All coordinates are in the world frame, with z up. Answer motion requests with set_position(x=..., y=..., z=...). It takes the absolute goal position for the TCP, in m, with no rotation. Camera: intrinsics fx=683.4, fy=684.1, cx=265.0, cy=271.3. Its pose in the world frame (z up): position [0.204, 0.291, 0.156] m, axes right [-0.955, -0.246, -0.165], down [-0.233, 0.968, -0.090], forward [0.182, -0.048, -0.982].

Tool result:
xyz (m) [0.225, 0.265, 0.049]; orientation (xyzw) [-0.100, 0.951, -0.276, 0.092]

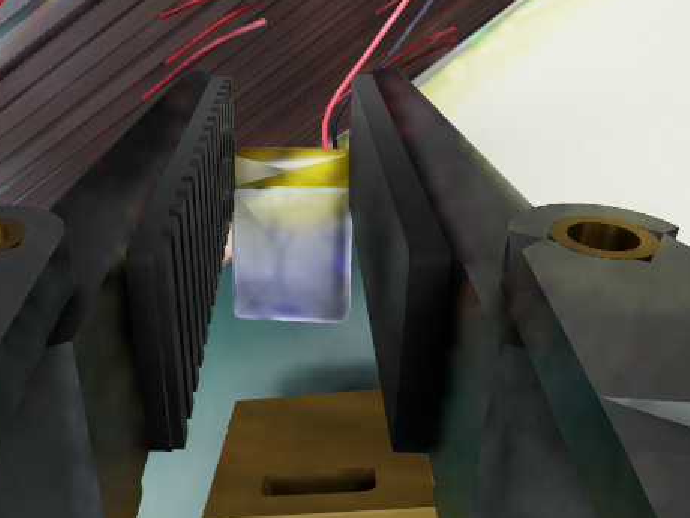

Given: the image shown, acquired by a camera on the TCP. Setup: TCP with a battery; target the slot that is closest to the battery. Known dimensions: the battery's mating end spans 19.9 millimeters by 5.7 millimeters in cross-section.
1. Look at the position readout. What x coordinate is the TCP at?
0.225
